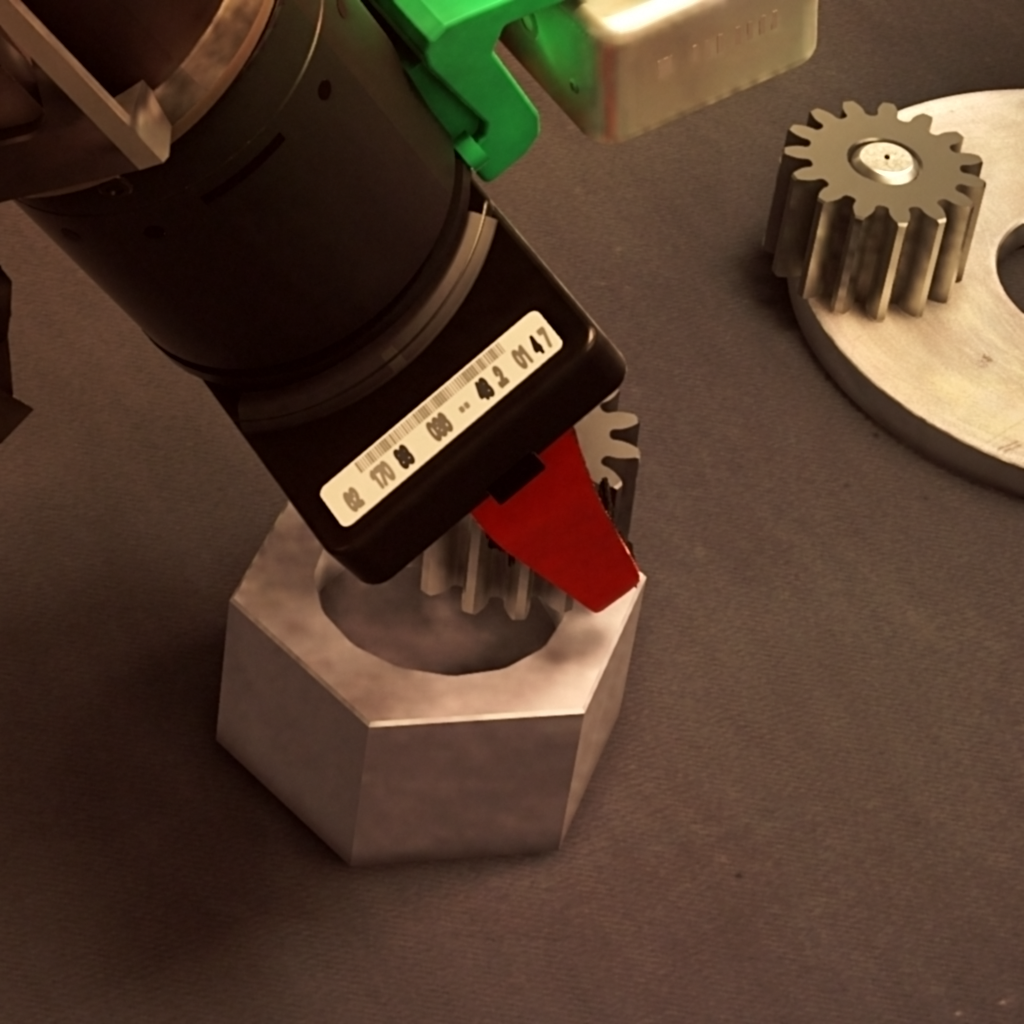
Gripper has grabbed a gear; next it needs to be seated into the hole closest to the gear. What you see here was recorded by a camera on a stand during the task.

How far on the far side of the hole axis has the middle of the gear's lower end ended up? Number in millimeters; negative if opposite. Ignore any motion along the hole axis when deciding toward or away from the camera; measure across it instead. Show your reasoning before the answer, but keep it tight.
Lower end at (506, 534), hole at (440, 586)
Gap along the axis ≈ 4.9 mm
Pushed straight in, it lands at (503, 555)
Its miss has a component of 40.3 px further from the camera
Scale that way ≈ 3.85 px/mm
Offset = 40.3 / 3.85 = 10.5 mm
Answer: 10.5
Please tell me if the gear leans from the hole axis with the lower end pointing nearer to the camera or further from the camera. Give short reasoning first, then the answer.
If it were straight, the gear would be seen about 48° from end-on
It's seen about 46° from end-on
Its rear end leans 48 - 46 = 2° nearer to the camera, so its lower end points further from the camera
Answer: further
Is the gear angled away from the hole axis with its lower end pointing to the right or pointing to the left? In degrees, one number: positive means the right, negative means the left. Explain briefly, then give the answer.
Lower end at (506, 534)
10 mm back along its center line: (511, 493)
If it were straight, that would be at (513, 492)
The difference has a component of 2.1 px to the left
At about 5.77 px/mm, that's 2.1 / 5.77 = 0.4 mm
Its rear end leans asin(0.4 / 10) = 2° that way, so its lower end points to the right
Answer: 2
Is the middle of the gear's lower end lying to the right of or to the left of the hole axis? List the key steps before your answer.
Lower end at (506, 534), hole at (440, 586)
Gap along the axis ≈ 4.9 mm
Pushed straight in, it lands at (503, 555)
Its miss has a component of 57.0 px to the right
Scale that way ≈ 5.71 px/mm
Offset = 57.0 / 5.71 = 10.0 mm
Answer: right
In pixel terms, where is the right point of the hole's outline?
(566, 605)
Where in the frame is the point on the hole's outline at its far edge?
(454, 503)
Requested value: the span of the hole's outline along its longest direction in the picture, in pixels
253 px
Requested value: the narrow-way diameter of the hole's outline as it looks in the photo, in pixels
170 px
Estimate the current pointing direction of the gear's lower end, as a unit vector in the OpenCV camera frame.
[-0.08, 0.72, 0.69]
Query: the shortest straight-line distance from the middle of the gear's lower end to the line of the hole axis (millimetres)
14.5 mm
